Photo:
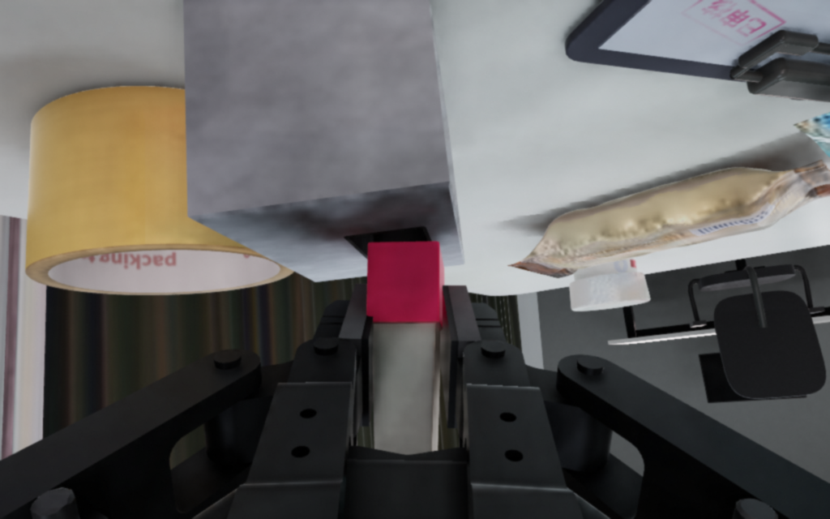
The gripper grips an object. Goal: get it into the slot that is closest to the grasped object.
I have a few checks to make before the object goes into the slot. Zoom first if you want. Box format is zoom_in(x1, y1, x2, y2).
zoom_in(180, 69, 630, 519)
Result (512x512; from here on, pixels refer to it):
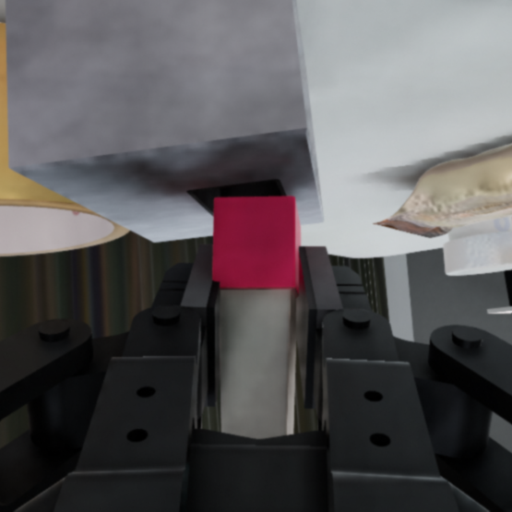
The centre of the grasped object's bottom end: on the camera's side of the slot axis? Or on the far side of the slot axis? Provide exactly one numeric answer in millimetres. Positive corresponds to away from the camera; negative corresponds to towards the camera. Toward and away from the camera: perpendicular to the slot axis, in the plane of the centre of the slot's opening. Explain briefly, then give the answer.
Leading end at (262, 214), slot at (246, 204)
Gap along the axis ≈ 5.7 mm
Pushed straight in, it lands at (259, 191)
Its miss has a component of 12.0 px towards the camera
Scale that way ≈ 0.91 px/mm
Offset = 12.0 / 0.91 = 13.2 mm
So: -13.2
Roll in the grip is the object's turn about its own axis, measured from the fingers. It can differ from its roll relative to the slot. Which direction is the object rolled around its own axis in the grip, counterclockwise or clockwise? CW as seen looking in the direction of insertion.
Counterclockwise
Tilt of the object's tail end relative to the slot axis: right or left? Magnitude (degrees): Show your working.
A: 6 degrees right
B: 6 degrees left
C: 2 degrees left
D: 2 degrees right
Leading end at (262, 214)
30 mm back along its center line: (261, 341)
If it were straight, that would be at (274, 340)
The difference has a component of 13.2 px left
At about 4.34 px/mm, that's 13.2 / 4.34 = 3.0 mm
Its tail end leans asin(3.0 / 30) = 6° that way, so its leading end points right
So: B
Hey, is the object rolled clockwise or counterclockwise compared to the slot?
Clockwise
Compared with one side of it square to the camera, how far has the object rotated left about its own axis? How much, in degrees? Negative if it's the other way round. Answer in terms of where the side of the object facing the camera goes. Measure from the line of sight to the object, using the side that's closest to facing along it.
5
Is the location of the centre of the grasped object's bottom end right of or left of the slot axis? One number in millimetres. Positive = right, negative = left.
3.7
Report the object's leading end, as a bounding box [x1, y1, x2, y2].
[213, 195, 301, 228]
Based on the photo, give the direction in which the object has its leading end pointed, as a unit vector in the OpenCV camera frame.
[0.00, -0.98, 0.20]
